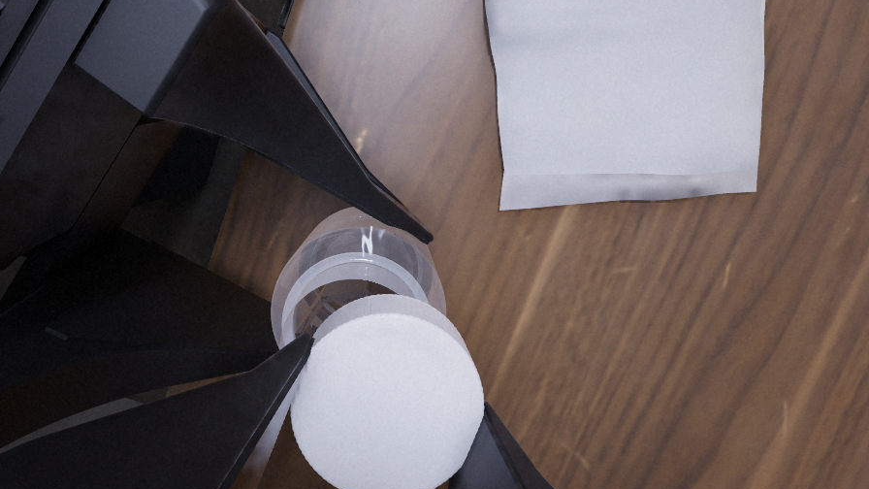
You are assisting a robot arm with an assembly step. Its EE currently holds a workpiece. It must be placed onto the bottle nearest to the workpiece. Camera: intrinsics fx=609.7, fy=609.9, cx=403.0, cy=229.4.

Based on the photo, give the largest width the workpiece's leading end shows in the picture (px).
170
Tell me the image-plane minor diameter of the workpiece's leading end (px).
164
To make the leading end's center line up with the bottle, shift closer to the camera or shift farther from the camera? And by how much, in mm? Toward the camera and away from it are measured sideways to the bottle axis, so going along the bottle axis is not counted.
5 mm closer
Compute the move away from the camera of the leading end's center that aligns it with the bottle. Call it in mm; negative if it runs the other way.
-5
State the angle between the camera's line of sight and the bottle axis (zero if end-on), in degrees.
20
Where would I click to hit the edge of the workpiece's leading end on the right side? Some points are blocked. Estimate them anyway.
(471, 382)
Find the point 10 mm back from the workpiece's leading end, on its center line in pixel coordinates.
(387, 394)
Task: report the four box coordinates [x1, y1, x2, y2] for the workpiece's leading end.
[302, 294, 471, 458]
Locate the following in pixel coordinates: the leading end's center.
(387, 377)
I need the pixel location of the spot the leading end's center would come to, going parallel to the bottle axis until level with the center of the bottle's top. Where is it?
(387, 371)
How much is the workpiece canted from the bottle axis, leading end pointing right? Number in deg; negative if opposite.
0
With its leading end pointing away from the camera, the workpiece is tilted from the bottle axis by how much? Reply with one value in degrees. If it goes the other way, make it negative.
+4
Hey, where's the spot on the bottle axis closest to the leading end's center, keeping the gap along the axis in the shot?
(353, 352)
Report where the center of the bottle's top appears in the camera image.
(354, 346)
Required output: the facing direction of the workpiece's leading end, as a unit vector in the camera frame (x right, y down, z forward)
[-0.03, -0.10, 0.99]
